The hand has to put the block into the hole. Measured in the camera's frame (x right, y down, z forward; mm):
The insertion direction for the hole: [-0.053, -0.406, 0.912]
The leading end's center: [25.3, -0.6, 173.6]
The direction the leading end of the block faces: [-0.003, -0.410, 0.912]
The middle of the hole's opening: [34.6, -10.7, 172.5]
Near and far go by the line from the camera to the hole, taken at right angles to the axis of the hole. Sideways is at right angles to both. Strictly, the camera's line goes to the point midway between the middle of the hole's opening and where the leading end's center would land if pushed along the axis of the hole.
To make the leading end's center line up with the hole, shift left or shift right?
Right
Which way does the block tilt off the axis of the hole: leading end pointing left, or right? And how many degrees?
3 degrees right
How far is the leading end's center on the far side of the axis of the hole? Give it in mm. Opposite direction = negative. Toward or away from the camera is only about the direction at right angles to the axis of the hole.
4
